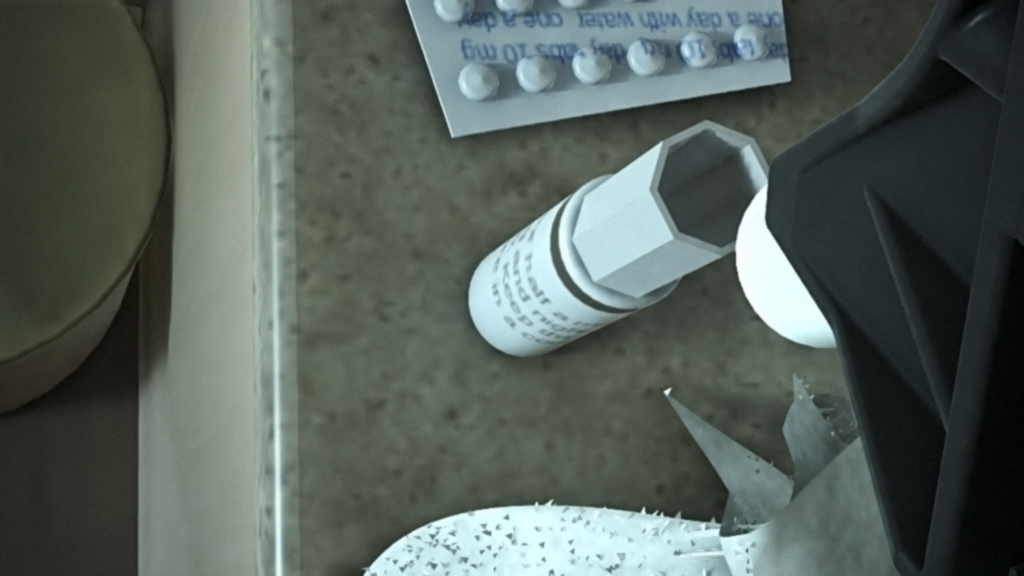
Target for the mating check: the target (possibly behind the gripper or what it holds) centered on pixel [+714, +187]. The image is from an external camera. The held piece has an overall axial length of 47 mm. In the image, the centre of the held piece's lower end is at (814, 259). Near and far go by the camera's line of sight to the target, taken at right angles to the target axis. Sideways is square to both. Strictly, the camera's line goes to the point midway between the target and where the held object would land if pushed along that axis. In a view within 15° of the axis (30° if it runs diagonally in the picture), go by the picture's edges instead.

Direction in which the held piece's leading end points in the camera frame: [-0.28, 0.15, 0.95]
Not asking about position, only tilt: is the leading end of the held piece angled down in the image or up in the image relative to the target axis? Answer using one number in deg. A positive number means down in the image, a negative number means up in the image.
-1
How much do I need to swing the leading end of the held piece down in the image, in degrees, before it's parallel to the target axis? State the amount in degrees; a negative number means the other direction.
1
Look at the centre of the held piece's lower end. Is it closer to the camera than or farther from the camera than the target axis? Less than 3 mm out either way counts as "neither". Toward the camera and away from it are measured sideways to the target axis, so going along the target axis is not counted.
neither
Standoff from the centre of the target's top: 20.3 mm
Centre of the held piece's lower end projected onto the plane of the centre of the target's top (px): (762, 281)
